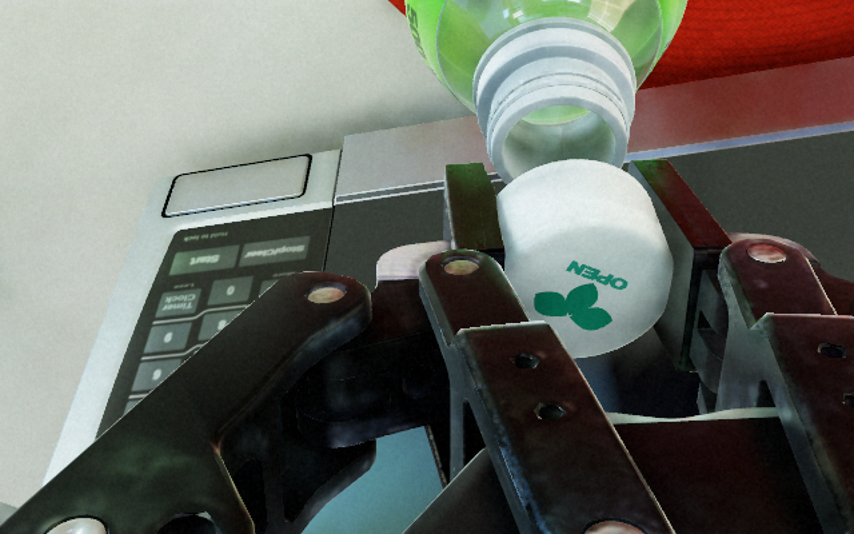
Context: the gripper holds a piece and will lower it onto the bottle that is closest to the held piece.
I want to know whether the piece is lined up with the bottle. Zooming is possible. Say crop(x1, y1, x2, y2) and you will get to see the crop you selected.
crop(420, 20, 750, 350)
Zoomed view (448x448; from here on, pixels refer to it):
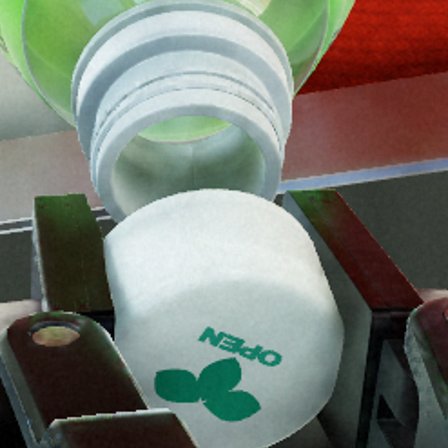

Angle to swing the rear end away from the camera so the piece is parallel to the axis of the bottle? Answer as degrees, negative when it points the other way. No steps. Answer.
5.7

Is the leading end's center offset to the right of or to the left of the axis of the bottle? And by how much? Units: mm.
Right, 0.1 mm

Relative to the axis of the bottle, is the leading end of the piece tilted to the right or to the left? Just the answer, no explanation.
Left

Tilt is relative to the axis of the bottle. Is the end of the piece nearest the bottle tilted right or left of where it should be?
left

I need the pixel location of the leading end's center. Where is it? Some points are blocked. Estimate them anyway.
x=198, y=284

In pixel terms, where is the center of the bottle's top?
x=188, y=179

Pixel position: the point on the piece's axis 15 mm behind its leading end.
x=218, y=361

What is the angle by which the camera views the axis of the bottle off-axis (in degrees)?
39.2°

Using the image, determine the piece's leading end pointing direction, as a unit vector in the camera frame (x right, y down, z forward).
[-0.05, -0.63, 0.77]

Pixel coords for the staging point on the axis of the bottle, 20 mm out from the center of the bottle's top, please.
x=197, y=279

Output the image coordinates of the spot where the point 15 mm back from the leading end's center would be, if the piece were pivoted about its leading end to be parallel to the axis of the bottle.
x=205, y=372

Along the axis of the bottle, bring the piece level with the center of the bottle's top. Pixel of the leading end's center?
x=189, y=179

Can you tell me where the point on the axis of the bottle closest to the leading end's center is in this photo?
x=197, y=285
